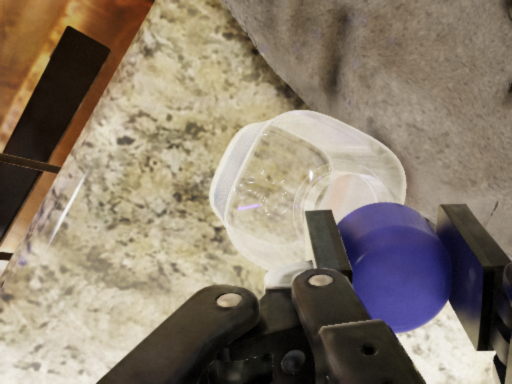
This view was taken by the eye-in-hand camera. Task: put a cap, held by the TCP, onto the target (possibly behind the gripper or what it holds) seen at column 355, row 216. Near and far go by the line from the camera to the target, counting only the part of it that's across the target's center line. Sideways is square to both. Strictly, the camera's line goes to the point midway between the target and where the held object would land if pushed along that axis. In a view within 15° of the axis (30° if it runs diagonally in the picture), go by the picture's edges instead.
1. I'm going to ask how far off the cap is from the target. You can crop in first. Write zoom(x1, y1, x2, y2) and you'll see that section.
zoom(250, 110, 500, 360)
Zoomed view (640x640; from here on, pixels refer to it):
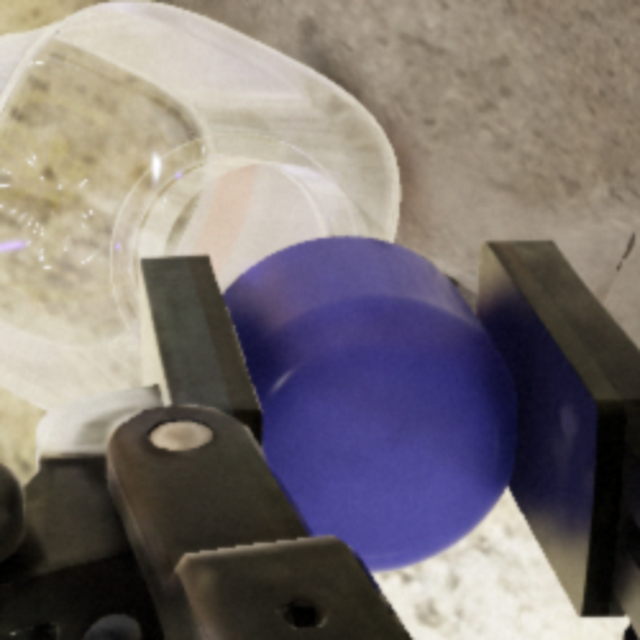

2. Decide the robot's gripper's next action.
Tilt the cap's tail end 16.8° toward the top of the picture, pivoting on its leading end. Shift the cap 6.6 mm toward the top of the picture and 8.1 mm toward the viewer. Then slide it straight on.

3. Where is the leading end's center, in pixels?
(334, 367)

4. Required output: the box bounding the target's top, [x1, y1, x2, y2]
[162, 163, 376, 382]

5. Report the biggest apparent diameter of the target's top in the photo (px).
223

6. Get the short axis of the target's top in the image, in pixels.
213

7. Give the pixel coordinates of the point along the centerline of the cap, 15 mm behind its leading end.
(365, 432)

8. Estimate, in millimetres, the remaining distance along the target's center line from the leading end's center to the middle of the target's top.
9.9 mm

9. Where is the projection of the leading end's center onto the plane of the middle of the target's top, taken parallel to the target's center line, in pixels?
(306, 353)

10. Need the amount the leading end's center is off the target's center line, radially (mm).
10.4
